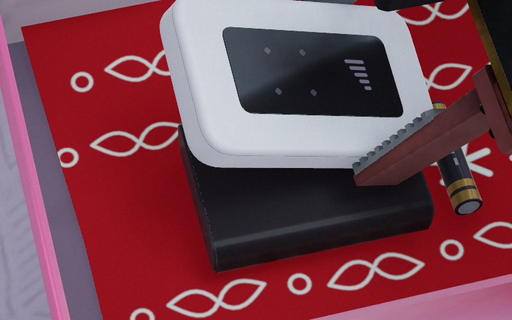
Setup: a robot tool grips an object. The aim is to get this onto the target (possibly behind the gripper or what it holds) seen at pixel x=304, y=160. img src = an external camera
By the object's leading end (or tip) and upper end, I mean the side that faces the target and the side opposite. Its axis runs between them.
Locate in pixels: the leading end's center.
(292,92)
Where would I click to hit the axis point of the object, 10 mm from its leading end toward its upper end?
(308,78)
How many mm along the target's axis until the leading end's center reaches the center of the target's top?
25.7 mm
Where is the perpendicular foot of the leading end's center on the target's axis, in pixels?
(309,119)
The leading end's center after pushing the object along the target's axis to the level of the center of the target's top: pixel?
(289,134)
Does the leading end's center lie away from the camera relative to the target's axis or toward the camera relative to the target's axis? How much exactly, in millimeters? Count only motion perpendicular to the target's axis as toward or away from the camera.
away, 10.2 mm
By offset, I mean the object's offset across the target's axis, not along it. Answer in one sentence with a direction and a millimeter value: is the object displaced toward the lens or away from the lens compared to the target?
It is displaced 10.2 mm away from the lens.
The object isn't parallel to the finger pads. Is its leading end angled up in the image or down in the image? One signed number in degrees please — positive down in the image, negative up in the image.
0
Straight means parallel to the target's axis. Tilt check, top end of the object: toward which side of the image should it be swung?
Left
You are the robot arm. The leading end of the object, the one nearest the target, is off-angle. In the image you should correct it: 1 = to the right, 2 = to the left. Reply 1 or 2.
1
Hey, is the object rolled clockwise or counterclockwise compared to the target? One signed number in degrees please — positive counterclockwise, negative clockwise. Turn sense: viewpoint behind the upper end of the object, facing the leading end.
2
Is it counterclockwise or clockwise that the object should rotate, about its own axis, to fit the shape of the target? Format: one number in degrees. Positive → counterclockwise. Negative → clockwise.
-2
